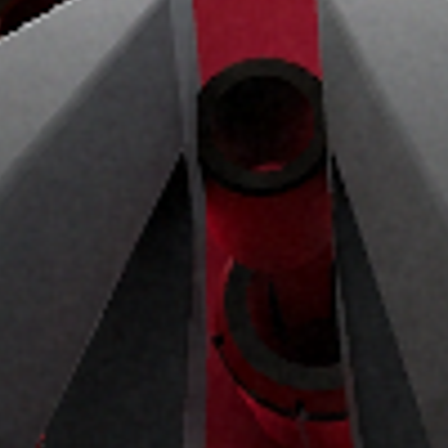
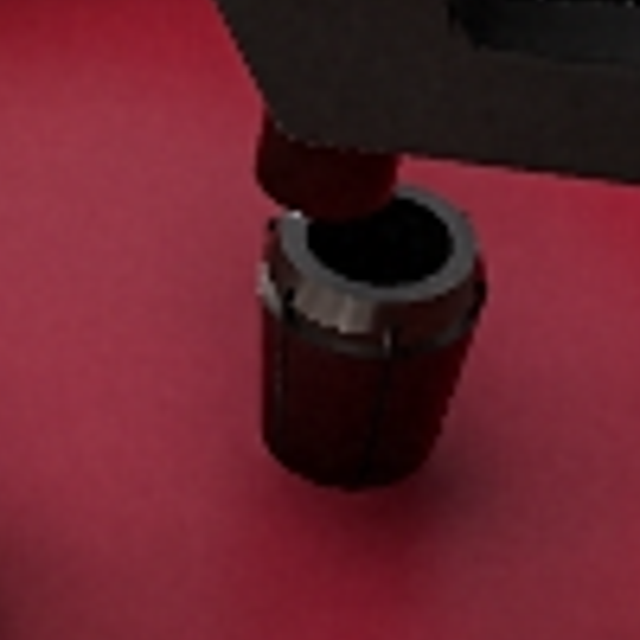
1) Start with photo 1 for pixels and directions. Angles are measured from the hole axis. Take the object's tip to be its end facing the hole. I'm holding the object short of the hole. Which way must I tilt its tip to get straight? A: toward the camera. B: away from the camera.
A
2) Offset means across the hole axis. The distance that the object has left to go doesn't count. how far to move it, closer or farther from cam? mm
closer, 4 mm
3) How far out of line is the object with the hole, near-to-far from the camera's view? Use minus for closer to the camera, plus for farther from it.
+4 mm
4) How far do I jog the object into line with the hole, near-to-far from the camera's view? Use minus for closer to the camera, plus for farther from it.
-4 mm
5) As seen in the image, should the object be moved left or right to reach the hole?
Right
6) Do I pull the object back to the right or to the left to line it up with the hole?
right
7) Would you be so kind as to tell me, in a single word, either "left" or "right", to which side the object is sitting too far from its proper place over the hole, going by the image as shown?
left
